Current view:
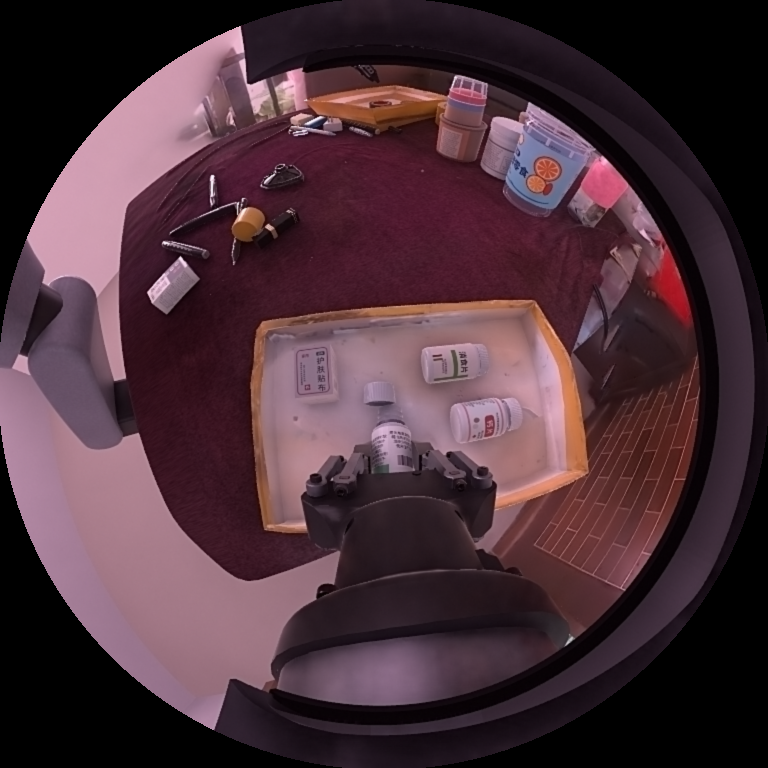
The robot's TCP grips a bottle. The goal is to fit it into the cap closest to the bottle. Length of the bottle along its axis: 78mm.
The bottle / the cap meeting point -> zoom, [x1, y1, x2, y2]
[350, 390, 450, 490]
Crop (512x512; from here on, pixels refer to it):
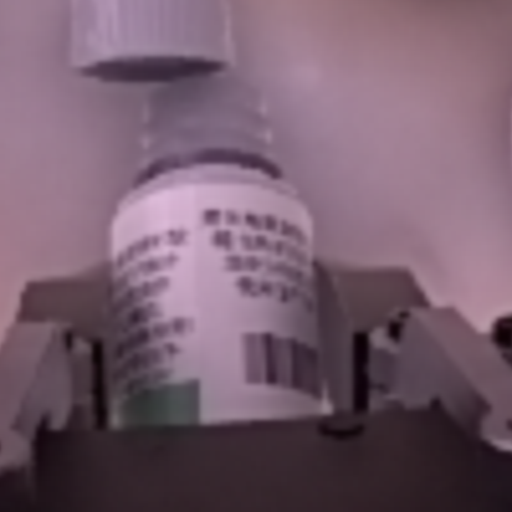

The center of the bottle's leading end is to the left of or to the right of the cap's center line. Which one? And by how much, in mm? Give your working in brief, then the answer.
Leading end at (204, 107), cap at (152, 69)
Gap along the axis ≈ 6.1 mm
Pushed straight in, it lands at (203, 73)
Its miss has a component of 51.2 px to the right
Scale that way ≈ 5.7 px/mm
Offset = 51.2 / 5.7 = 9.0 mm
Final answer: 9.0 mm right

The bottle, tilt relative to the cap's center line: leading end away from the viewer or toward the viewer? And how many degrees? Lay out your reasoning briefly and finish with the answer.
If it were straight, the bottle would be seen about 82° from end-on
It's seen about 58° from end-on
Its tail end leans 82 - 58 = 24° toward the viewer, so its leading end points away from the viewer
Final answer: 24° away

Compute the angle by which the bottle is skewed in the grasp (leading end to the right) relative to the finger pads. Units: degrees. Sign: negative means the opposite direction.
0

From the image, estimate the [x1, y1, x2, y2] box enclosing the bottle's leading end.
[144, 74, 265, 138]

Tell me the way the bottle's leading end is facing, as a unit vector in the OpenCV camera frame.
[-0.03, -0.79, 0.61]

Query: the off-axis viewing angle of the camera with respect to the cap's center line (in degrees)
80

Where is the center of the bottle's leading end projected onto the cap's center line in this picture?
(153, 104)
